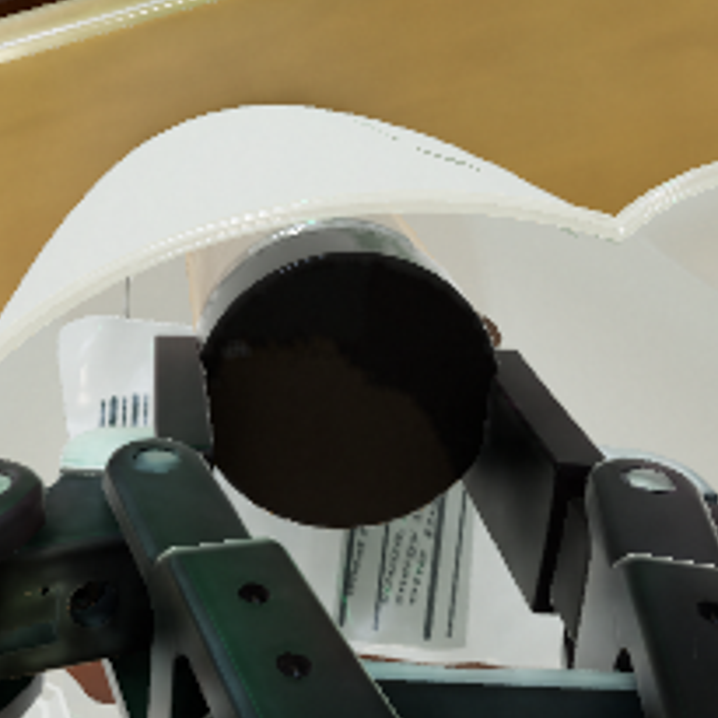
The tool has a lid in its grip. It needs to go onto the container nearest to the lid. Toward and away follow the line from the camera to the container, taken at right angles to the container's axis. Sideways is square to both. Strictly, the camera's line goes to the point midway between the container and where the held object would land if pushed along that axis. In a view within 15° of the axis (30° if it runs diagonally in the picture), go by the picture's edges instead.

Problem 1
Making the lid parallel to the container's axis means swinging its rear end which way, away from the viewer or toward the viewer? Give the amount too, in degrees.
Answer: away, 1°
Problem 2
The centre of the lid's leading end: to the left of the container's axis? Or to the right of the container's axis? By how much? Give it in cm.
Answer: left, 0.05 cm
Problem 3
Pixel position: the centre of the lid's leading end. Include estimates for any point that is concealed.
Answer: (333, 363)
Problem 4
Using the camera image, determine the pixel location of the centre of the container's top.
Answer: (331, 348)
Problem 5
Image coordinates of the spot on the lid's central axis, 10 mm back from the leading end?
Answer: (344, 391)
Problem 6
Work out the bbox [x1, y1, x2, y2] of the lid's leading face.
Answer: [191, 227, 477, 488]
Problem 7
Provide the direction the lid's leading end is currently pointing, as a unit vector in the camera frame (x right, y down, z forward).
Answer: [0.02, -0.28, 0.96]
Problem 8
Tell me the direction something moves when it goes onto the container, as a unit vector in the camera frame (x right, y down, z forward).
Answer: [0.01, -0.30, 0.95]
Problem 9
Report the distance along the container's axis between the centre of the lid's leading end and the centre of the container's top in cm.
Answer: 0.40 cm
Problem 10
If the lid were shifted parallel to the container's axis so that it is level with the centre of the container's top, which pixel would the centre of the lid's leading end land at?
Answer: (328, 352)
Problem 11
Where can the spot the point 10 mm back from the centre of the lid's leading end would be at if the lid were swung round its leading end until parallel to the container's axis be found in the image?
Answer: (344, 392)
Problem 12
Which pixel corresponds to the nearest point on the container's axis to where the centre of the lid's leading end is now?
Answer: (335, 359)
